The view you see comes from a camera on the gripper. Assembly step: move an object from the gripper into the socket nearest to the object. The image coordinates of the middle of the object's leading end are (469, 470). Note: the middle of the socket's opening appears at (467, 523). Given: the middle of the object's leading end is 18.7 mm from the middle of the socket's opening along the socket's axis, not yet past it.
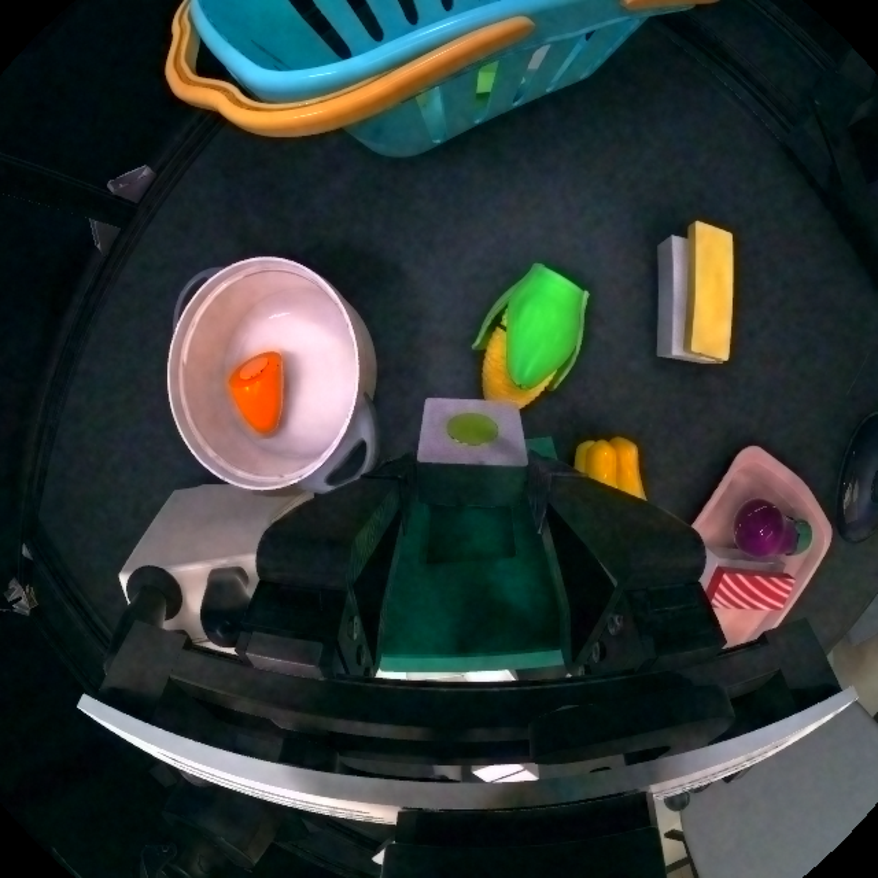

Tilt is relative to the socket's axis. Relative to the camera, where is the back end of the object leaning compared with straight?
Toward the camera
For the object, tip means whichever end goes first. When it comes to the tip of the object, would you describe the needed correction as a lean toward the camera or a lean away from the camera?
Toward
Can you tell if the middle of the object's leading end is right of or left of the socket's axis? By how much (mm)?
right, 4.6 mm
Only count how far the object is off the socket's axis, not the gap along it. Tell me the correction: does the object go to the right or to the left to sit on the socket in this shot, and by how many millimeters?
To the left, 4.6 millimeters
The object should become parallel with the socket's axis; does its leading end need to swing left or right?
right
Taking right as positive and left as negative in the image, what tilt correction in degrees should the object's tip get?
10°
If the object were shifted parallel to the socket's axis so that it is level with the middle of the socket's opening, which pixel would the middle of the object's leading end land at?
(474, 503)
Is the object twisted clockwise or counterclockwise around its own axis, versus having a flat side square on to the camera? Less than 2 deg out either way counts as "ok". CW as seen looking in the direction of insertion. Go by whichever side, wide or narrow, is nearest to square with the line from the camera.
counterclockwise
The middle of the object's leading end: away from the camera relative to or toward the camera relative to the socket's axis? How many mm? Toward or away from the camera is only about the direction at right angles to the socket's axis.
away, 10.2 mm
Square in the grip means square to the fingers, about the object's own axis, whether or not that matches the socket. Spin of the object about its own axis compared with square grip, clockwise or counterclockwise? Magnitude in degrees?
clockwise, 1 deg
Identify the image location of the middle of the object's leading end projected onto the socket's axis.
(460, 491)
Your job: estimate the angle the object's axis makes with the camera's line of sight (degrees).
46 deg
